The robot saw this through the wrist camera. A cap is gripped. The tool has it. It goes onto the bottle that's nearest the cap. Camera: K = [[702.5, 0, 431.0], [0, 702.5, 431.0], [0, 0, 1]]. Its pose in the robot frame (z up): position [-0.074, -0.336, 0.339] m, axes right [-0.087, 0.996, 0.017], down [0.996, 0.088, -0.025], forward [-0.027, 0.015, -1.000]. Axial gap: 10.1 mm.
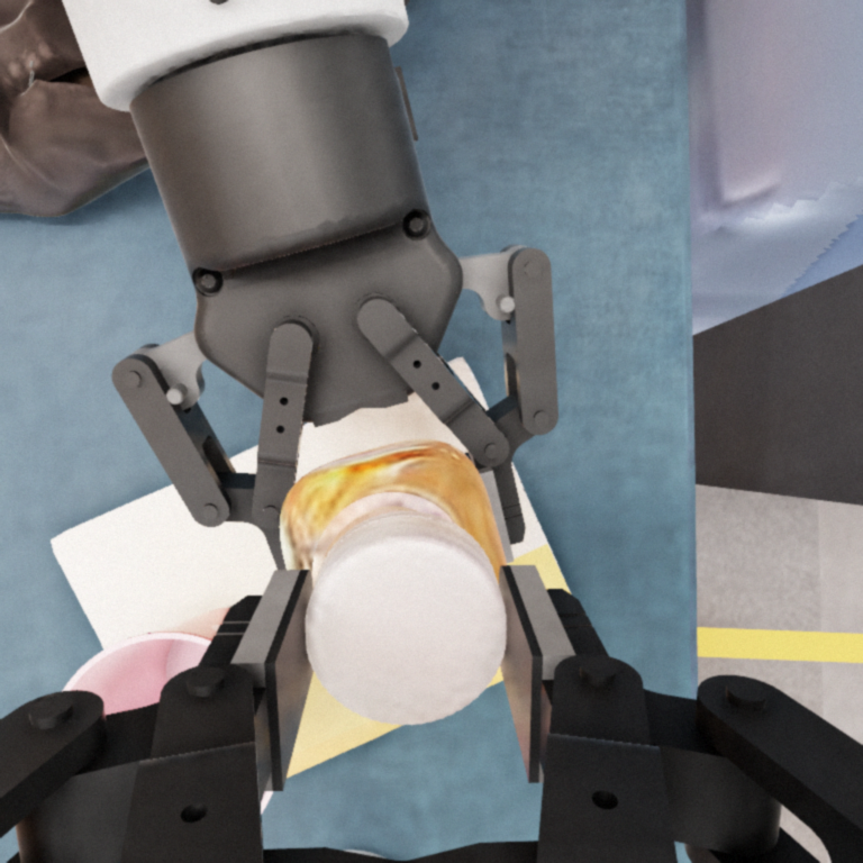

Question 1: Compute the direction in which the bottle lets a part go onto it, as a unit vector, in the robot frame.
[0.00, 0.00, -1.00]

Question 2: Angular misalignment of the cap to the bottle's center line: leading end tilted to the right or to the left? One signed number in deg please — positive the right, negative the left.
-1
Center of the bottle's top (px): (390, 580)

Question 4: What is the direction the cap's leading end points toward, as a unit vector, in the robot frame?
[-0.22, -0.03, -0.97]
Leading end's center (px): (406, 597)
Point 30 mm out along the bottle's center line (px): (384, 611)
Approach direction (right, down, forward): [-0.02, 0.03, 1.00]
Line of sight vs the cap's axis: 25°

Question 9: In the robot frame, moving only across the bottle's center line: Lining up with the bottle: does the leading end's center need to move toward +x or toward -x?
-x
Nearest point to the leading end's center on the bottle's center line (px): (388, 589)

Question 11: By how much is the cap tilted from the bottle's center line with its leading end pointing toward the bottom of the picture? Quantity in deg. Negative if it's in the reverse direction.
-13

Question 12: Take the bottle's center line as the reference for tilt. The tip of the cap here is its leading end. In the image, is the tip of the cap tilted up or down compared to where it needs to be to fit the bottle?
up

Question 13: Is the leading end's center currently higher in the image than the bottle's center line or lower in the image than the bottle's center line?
Lower

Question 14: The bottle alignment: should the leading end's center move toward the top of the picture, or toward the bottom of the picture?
Up
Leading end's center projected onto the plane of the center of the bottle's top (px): (407, 588)
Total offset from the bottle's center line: 4.1 mm
